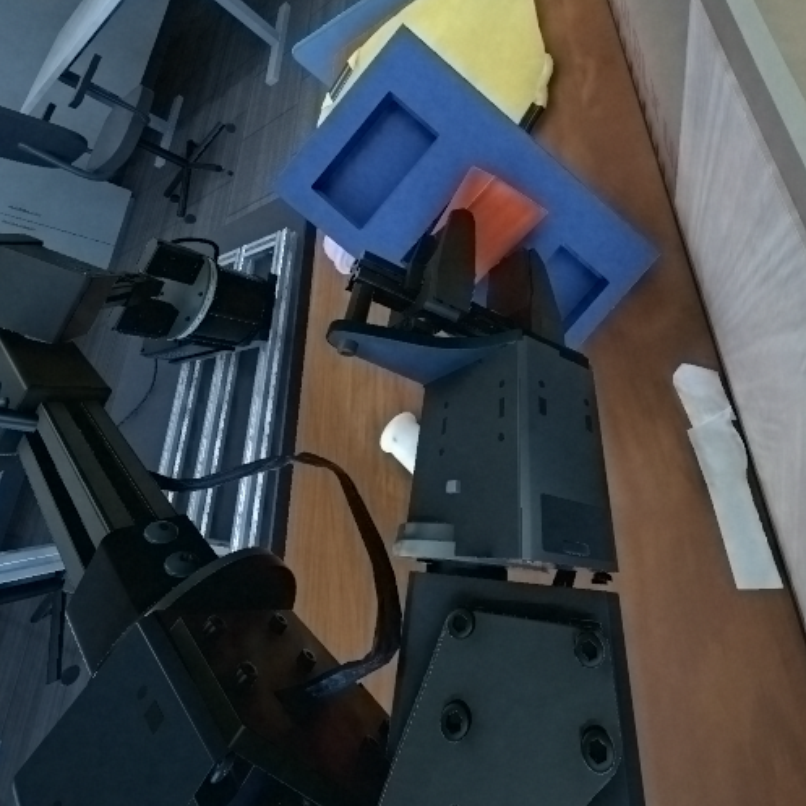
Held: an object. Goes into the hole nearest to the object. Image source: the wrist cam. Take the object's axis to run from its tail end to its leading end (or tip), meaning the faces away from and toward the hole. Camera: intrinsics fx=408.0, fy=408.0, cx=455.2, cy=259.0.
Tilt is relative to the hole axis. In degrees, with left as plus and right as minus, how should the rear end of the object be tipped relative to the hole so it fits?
+15°

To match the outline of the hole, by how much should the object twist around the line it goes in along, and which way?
Clockwise, 10°.

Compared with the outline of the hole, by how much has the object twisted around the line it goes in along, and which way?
Anticlockwise, 10°.

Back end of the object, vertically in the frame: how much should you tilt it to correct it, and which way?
16°, up
